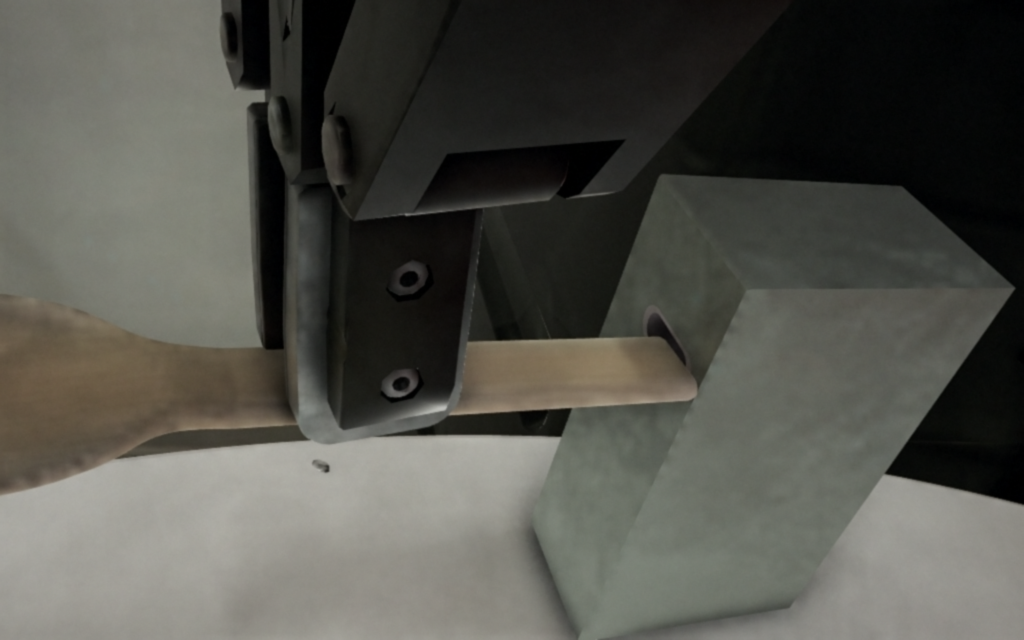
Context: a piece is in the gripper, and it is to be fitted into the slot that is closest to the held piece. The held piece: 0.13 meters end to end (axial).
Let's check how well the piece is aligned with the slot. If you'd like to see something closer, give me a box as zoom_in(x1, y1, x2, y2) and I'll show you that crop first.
zoom_in(410, 150, 810, 550)
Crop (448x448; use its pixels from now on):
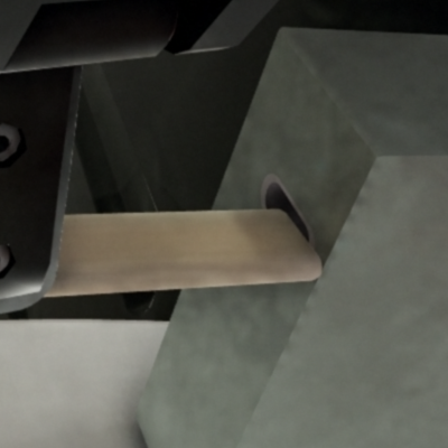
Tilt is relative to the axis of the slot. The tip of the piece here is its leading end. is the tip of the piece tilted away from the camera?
yes
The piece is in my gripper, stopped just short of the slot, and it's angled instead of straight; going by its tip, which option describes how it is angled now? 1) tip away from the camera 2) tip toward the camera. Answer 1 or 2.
1
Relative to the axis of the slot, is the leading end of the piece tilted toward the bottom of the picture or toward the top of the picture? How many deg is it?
0.3° down
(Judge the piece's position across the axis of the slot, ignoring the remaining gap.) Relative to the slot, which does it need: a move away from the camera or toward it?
away
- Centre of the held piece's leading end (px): (299, 243)
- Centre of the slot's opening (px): (286, 219)
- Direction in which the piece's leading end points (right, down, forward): [0.86, 0.00, 0.50]
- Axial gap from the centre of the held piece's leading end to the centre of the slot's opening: 1 mm
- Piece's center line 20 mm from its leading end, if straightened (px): (180, 248)
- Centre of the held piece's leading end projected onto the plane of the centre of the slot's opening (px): (305, 243)
